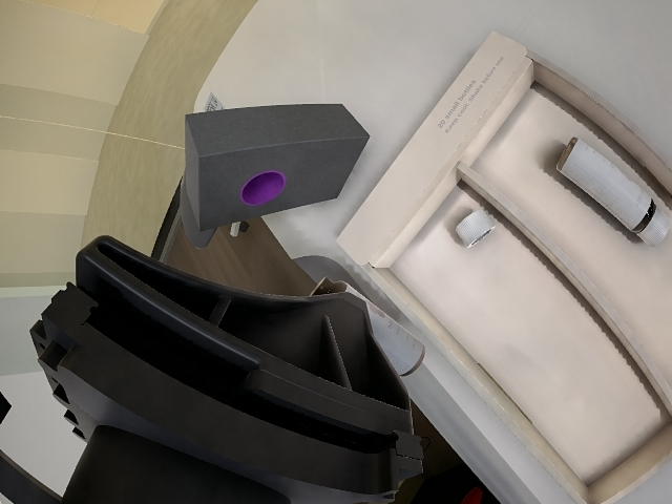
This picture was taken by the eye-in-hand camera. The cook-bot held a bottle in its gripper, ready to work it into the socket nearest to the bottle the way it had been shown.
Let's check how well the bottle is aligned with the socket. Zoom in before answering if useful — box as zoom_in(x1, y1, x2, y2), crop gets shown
zoom_in(170, 104, 570, 504)
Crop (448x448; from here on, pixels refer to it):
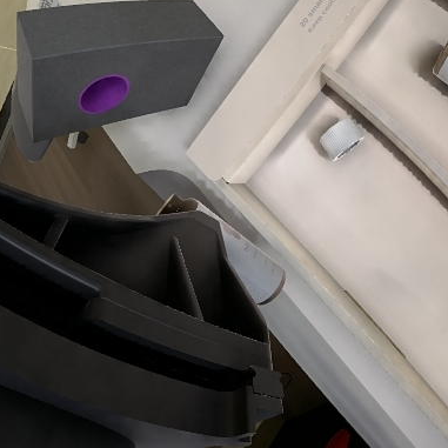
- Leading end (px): (164,206)
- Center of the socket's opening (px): (104,94)
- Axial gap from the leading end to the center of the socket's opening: 71.5 mm
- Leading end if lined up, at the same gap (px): (164,206)
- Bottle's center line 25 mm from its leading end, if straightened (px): (190,253)
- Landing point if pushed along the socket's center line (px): (104,94)
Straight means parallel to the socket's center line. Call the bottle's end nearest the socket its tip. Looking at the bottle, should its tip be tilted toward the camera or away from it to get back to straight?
away
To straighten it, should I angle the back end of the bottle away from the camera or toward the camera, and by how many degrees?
Toward the camera, 22 degrees
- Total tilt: 32°
